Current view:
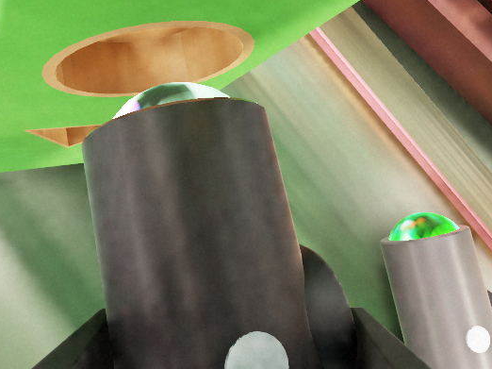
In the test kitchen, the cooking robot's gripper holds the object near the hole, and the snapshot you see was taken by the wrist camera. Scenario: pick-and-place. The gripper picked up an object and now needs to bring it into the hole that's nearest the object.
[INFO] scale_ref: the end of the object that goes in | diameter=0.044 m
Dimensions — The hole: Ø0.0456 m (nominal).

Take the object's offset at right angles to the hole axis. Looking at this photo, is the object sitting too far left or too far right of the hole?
It's sitting too far right.

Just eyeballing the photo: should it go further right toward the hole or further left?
It should go further left.

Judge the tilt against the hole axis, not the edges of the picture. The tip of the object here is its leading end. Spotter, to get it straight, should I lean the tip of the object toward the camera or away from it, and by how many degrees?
Toward the camera, 5°

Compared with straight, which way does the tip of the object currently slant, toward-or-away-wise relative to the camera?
Away from the camera
